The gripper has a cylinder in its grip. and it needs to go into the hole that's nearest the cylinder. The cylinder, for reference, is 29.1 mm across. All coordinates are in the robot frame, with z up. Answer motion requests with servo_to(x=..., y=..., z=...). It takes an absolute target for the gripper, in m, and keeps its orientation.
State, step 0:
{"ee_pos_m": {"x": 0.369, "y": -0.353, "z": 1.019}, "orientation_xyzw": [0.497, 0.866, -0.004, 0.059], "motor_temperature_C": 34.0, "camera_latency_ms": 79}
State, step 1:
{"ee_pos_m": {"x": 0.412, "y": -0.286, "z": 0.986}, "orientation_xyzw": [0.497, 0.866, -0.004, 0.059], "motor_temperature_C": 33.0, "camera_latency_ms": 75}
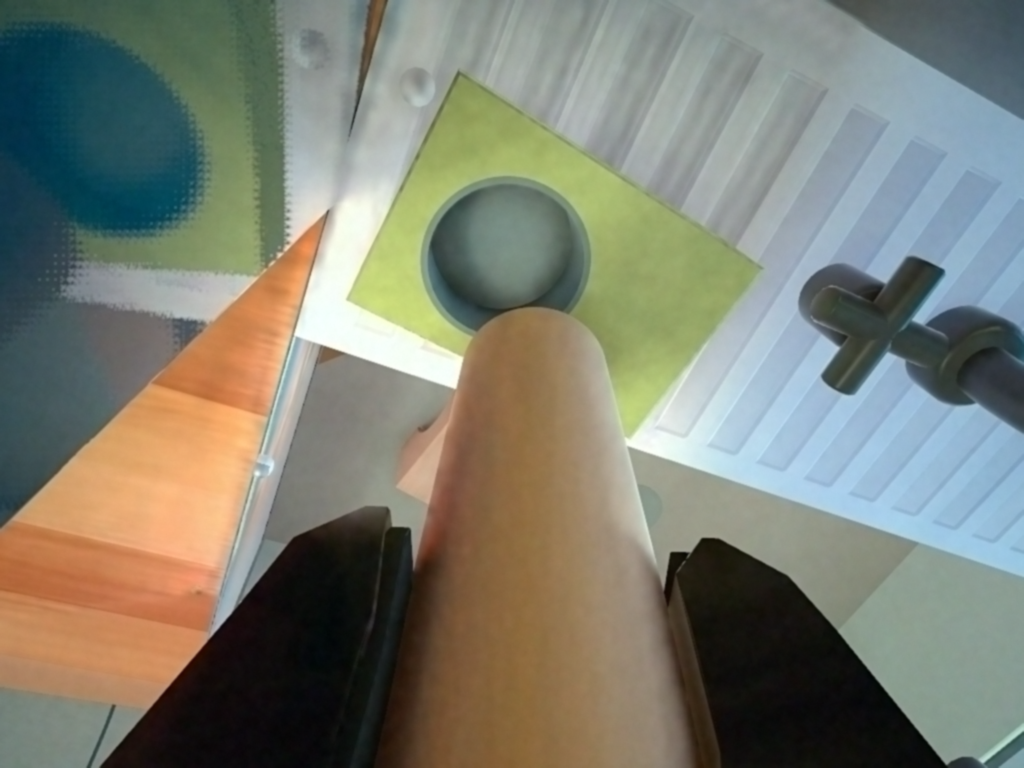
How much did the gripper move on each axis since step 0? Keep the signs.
{"x": 0.043, "y": 0.067, "z": -0.033}

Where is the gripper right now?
{"x": 0.412, "y": -0.286, "z": 0.986}

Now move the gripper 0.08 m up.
servo_to(x=0.412, y=-0.286, z=1.066)
